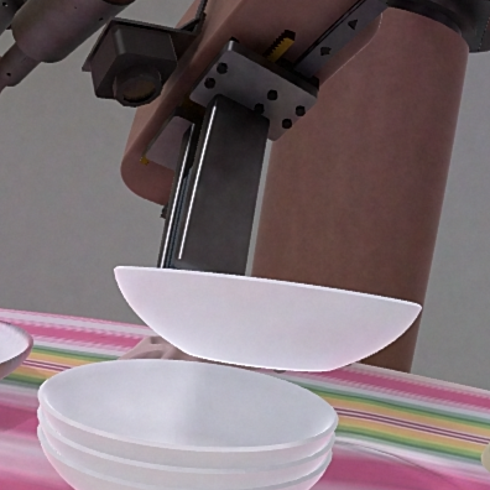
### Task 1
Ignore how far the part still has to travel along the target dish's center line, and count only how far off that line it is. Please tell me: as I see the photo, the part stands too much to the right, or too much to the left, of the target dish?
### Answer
Too much to the right
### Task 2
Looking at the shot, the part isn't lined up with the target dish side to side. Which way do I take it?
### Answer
Left
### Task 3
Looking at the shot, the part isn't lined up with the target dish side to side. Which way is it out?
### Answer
Right
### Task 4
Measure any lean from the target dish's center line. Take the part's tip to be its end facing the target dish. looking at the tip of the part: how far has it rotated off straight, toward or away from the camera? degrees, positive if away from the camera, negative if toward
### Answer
-5°
